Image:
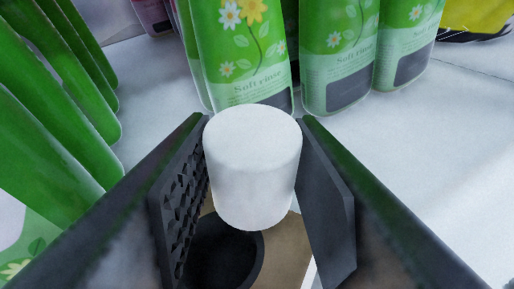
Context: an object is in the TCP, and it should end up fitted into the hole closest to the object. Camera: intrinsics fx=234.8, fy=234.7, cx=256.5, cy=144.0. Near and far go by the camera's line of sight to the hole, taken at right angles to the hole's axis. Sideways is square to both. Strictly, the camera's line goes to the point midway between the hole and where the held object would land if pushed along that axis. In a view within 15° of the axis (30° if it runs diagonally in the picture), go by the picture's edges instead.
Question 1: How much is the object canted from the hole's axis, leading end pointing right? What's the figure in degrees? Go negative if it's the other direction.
-9
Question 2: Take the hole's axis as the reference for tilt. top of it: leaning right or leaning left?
right
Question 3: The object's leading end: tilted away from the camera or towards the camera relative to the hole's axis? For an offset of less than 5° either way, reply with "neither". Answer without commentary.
away
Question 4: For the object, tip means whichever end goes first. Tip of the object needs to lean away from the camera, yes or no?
No
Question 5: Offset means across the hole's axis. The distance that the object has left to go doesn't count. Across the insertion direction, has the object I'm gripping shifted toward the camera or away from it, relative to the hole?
It has shifted away from the camera.
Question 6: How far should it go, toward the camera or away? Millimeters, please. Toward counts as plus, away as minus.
+5.3 mm
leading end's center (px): (252, 195)
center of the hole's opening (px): (217, 251)
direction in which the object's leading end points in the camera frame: [-0.01, 0.72, 0.70]
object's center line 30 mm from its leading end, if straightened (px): (234, 139)
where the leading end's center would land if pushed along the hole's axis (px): (259, 215)
